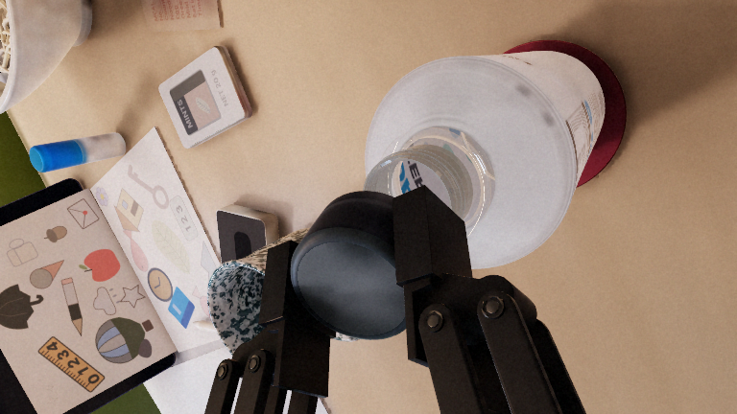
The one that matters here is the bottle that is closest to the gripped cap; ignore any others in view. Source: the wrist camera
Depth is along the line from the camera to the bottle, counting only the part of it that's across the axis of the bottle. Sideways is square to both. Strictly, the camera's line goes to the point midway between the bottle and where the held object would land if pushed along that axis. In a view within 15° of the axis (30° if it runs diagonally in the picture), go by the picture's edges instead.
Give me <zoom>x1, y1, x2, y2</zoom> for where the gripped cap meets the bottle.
<zoom>290, 120, 520, 350</zoom>
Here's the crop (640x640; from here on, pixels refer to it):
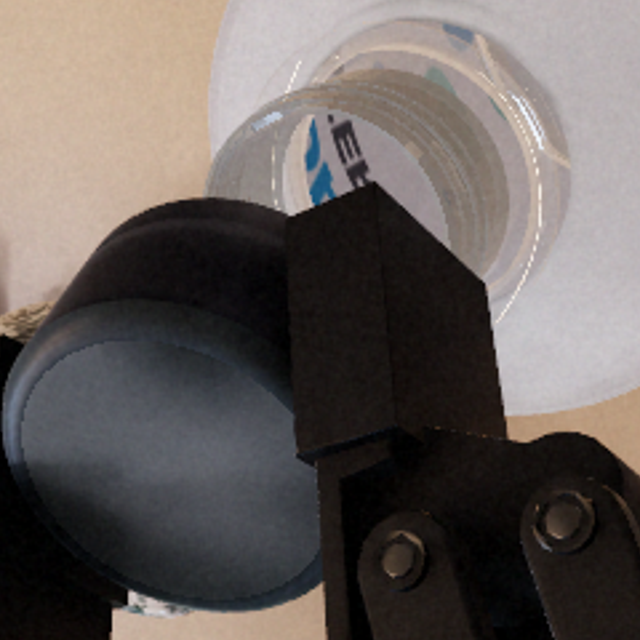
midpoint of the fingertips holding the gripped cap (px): [199, 334]
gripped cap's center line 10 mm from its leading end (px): [202, 417]
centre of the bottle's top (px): [321, 238]
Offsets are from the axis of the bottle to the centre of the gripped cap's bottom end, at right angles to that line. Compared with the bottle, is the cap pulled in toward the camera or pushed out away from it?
Pushed out
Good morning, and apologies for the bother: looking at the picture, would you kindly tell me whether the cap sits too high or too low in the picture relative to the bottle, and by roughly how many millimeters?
Too low, by 3.5 mm
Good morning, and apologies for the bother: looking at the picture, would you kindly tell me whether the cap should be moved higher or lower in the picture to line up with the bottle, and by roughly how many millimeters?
Higher, by 3.5 mm
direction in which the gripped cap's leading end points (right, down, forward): [0.30, -0.49, 0.82]
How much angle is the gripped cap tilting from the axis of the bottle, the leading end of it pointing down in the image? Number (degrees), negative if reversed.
-15
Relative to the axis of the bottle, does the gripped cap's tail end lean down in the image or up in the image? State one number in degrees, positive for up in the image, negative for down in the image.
-15
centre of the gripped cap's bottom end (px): [238, 349]
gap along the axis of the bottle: 5.1 mm
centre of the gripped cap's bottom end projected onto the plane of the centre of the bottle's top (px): [264, 329]
